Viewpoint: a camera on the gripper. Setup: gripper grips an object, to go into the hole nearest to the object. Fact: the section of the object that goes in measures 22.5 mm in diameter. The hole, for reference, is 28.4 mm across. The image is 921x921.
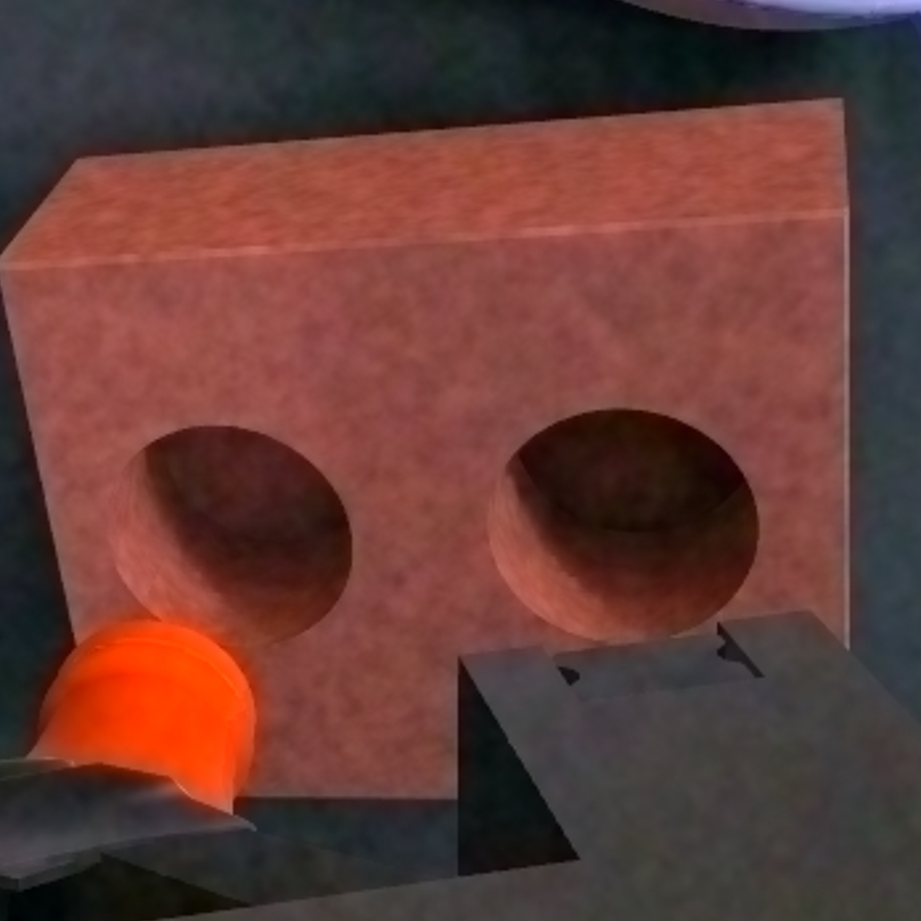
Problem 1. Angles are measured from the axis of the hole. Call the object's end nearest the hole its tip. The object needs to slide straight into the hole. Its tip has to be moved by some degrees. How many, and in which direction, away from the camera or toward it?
6.3 degrees, toward the camera.

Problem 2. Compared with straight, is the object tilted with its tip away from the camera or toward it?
It's tilted with its tip away from the camera.

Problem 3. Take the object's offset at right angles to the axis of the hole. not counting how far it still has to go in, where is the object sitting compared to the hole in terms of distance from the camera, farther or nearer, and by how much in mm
nearer, 1.8 mm

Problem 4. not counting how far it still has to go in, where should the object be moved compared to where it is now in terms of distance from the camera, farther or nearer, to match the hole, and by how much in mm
farther, 1.8 mm

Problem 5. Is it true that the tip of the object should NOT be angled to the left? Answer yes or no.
yes

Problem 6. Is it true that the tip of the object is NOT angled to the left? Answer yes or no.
no

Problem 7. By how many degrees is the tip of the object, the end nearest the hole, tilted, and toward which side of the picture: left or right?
3.3° to the left
